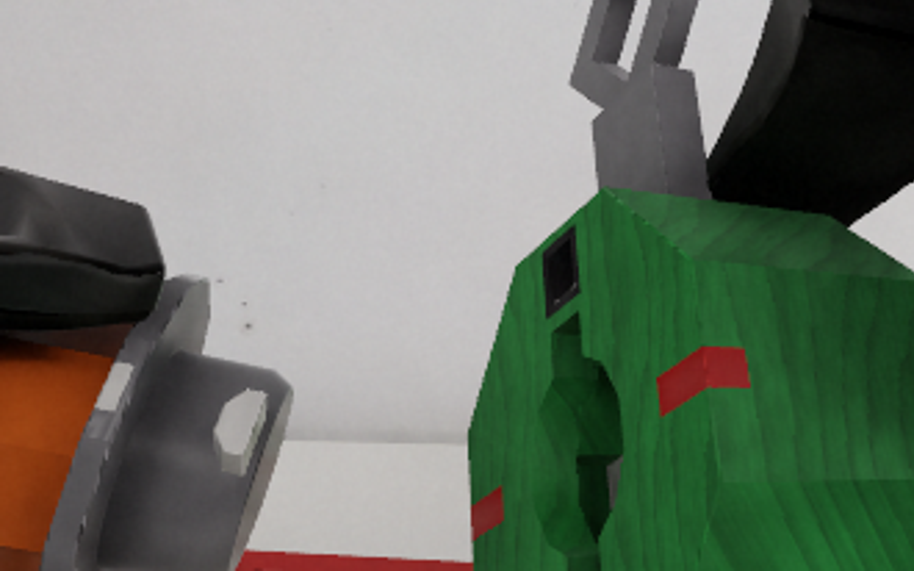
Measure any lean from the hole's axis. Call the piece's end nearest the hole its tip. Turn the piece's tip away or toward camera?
away
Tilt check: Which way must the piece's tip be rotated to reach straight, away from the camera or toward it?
The tip must be rotated 22° away from the camera.
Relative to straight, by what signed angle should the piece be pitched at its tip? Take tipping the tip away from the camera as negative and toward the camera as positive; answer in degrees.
-22°
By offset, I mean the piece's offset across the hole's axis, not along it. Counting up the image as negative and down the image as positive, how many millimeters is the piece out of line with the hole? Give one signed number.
+2.3 mm
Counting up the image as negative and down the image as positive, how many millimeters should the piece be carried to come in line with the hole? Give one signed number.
-2.3 mm
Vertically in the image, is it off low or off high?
Low
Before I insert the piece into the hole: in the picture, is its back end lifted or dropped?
Lifted
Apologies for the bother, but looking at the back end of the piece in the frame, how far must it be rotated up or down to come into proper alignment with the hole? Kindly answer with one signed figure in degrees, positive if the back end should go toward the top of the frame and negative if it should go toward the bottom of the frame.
-12°
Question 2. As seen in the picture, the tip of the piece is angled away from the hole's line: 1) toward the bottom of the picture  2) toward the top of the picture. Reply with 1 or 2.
1
